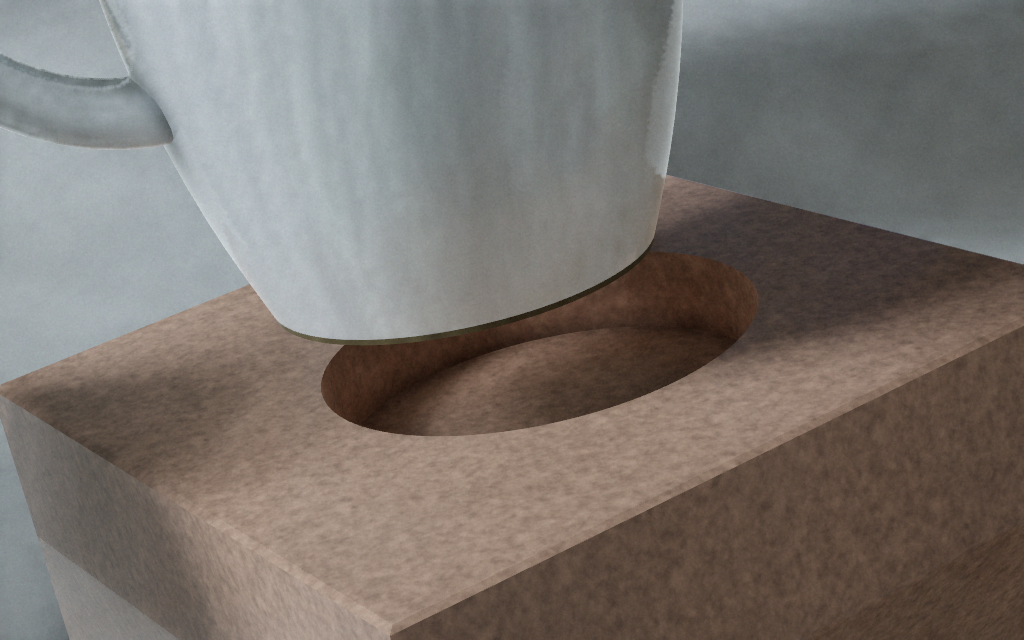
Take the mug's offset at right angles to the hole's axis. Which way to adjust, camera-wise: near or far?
Far.

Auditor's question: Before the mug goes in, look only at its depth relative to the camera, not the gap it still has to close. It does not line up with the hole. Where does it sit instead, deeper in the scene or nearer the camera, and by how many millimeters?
Nearer the camera, 3 mm

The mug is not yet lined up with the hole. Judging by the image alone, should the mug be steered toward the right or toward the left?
Toward the right
